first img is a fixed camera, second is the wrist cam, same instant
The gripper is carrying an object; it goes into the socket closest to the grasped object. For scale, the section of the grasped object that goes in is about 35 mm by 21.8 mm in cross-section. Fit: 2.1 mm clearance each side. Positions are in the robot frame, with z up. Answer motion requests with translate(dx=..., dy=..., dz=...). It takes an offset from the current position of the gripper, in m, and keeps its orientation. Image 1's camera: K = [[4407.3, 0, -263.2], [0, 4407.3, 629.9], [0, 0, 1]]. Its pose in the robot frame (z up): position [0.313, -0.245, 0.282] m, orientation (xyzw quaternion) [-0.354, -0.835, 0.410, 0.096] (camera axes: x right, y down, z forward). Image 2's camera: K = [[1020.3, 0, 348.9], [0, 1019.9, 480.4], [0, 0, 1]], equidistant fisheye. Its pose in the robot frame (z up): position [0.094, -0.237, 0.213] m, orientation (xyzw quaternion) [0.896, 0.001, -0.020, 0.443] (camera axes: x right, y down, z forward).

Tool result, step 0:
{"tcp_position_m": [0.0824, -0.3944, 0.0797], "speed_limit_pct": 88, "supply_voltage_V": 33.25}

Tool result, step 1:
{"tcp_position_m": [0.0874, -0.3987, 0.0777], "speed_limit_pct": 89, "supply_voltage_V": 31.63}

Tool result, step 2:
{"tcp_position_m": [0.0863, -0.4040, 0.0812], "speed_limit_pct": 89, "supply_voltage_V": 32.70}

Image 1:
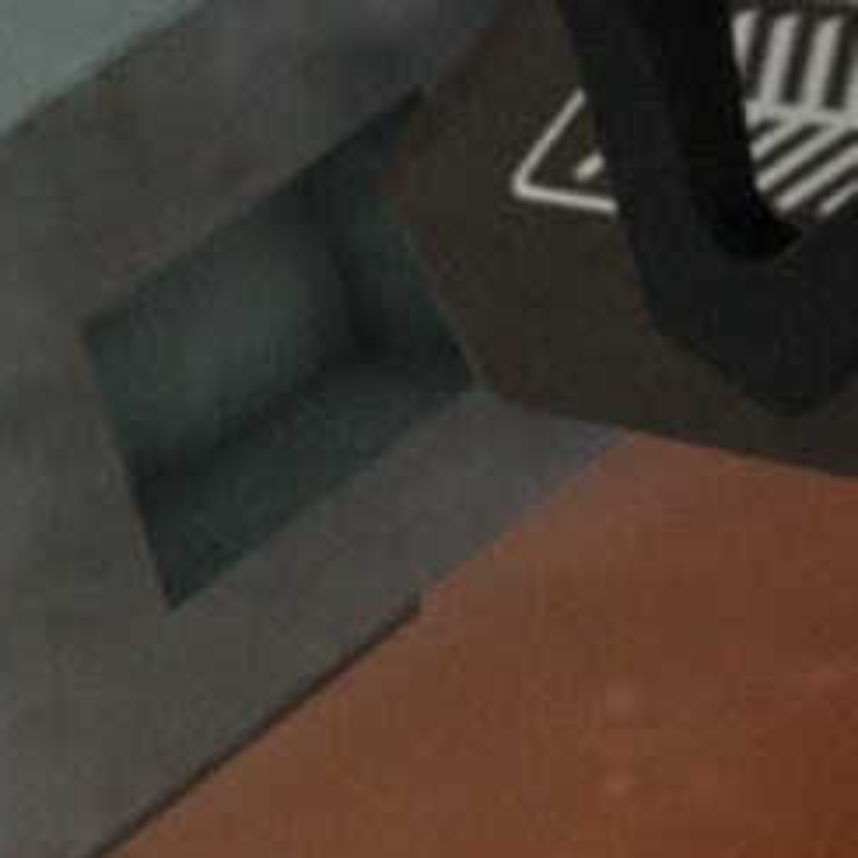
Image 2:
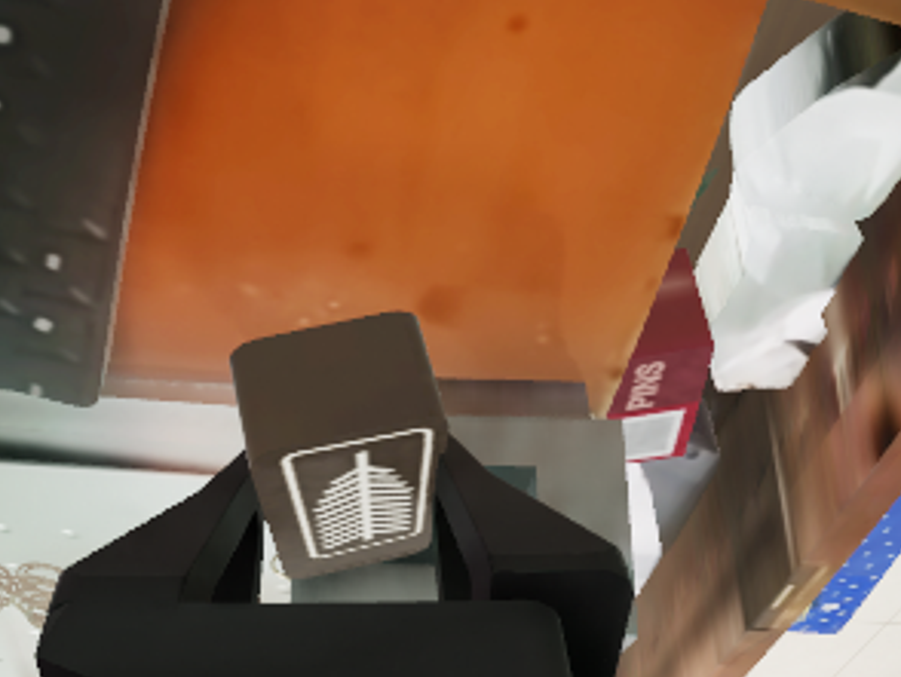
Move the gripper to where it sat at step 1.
translate(dx=0.0011, dy=0.0053, dz=-0.0035)
